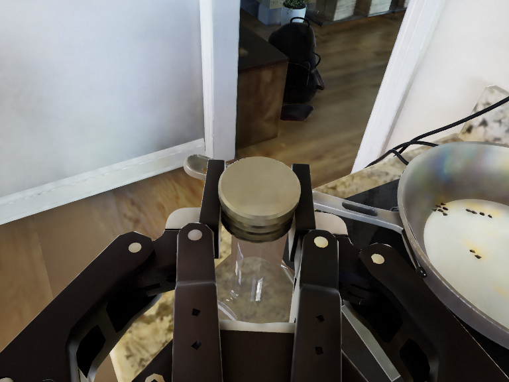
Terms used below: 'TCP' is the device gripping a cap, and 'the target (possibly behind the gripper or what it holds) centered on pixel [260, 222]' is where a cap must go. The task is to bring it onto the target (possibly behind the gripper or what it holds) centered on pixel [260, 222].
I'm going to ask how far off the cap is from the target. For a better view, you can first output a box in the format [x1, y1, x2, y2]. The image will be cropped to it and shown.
[200, 150, 330, 280]
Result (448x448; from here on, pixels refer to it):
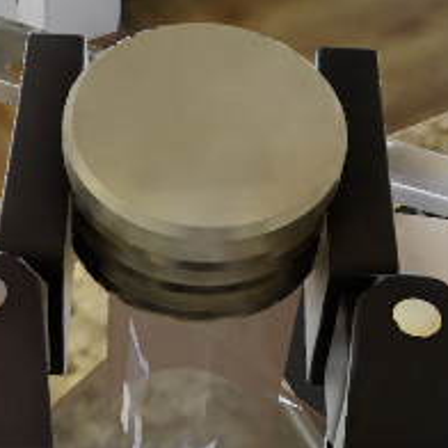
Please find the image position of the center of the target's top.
[208, 250]
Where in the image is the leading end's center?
[196, 211]
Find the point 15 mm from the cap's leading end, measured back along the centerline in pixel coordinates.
[205, 129]
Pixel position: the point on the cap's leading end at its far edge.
[208, 113]
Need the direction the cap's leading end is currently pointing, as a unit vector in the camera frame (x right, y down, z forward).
[-0.06, 0.64, 0.77]
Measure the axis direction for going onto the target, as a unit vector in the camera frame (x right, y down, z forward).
[-0.07, 0.70, 0.71]
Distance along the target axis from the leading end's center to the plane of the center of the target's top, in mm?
11.4 mm
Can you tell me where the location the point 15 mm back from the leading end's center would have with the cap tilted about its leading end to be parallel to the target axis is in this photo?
[206, 120]
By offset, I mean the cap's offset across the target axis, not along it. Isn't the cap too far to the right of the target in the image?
No
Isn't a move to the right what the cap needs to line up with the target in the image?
Yes
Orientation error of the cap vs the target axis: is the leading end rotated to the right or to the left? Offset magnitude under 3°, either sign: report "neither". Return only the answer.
neither
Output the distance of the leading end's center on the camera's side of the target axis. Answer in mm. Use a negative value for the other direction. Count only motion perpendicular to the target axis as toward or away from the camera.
3.8
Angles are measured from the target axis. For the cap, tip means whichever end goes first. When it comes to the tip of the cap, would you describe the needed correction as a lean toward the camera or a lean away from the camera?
Toward
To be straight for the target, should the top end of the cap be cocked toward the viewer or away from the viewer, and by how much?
Away from the viewer, 5.0°
